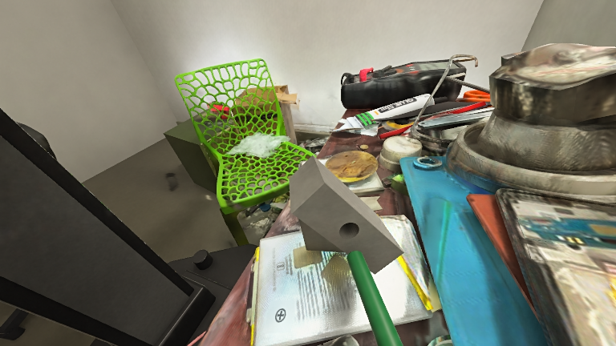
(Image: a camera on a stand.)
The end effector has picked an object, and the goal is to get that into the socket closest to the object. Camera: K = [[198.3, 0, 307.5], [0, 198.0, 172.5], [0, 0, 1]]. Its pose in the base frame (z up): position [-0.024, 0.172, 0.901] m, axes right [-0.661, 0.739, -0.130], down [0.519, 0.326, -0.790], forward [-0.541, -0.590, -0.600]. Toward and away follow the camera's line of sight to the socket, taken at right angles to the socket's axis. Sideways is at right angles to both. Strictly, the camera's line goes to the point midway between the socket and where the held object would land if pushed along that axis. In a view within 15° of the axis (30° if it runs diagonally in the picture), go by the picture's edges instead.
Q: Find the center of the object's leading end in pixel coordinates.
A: (354, 255)
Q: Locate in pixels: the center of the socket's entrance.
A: (349, 230)
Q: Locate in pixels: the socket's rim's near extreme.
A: (346, 223)
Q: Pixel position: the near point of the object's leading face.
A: (351, 250)
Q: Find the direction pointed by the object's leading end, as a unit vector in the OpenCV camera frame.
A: [-0.15, -0.51, 0.85]
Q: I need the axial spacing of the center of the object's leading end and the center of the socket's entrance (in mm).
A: 5 mm
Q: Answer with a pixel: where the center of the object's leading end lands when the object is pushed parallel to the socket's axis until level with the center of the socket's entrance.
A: (350, 246)
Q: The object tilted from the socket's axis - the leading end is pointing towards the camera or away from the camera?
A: Towards
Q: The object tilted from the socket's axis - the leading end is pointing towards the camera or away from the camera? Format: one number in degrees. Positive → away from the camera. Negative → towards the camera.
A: -7
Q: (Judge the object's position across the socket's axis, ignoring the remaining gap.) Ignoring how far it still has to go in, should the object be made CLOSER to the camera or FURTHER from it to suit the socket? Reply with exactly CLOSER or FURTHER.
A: CLOSER
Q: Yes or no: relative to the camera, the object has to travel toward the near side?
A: Yes
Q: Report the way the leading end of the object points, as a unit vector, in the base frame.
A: [-0.62, -0.78, -0.09]
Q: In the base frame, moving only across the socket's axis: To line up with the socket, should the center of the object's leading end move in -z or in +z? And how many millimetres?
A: +z, 8 mm
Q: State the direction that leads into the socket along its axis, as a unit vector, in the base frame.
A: [-0.63, -0.75, -0.22]
